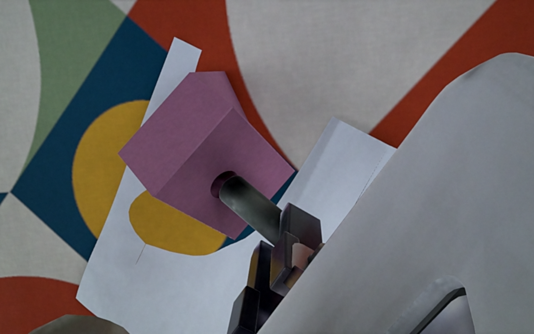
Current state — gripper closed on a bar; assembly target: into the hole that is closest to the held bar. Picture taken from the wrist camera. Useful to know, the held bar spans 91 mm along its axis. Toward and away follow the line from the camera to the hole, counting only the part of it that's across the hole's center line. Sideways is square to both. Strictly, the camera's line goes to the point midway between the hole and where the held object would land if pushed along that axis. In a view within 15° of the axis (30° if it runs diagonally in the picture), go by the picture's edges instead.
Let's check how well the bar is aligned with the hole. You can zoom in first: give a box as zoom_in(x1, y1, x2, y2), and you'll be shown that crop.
zoom_in(200, 130, 310, 240)
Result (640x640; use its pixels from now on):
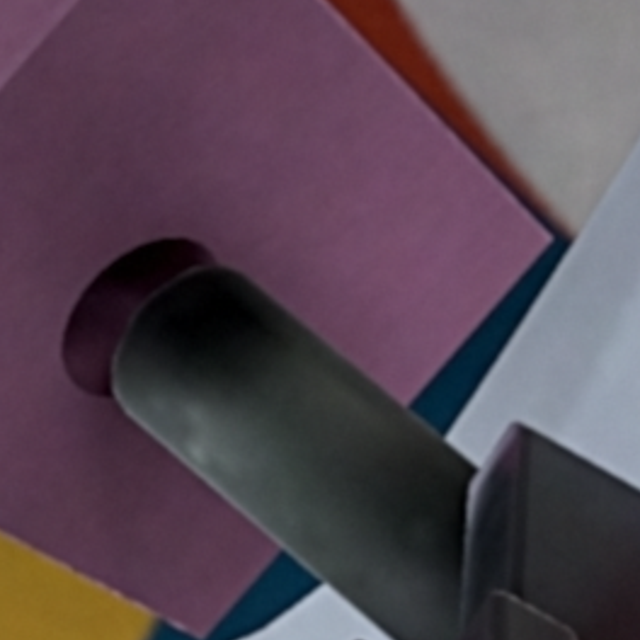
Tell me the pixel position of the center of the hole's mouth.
(143, 318)
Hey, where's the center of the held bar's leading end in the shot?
(147, 309)
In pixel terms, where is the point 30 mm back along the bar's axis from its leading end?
(411, 533)
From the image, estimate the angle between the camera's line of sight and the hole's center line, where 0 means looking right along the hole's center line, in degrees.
51.3°
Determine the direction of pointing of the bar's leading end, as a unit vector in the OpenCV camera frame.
[-0.75, -0.60, 0.27]
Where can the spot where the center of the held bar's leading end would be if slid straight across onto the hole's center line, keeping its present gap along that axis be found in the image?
(150, 324)
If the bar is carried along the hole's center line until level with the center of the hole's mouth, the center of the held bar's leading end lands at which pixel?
(140, 303)
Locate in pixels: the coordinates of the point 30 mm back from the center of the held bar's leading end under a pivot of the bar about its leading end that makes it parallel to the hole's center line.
(361, 518)
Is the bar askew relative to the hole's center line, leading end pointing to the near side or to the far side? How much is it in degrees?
Near side, 20.3°
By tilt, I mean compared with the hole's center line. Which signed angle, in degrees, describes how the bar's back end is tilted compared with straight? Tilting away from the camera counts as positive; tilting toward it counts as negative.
+20.3°
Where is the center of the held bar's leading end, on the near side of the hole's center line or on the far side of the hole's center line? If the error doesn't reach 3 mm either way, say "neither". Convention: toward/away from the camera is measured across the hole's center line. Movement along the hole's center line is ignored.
neither
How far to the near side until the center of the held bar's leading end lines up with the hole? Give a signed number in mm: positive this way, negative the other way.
-2
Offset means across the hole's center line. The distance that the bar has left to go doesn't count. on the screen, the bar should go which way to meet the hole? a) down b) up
a
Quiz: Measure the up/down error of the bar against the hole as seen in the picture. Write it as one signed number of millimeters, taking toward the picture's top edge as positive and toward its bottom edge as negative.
+1 mm
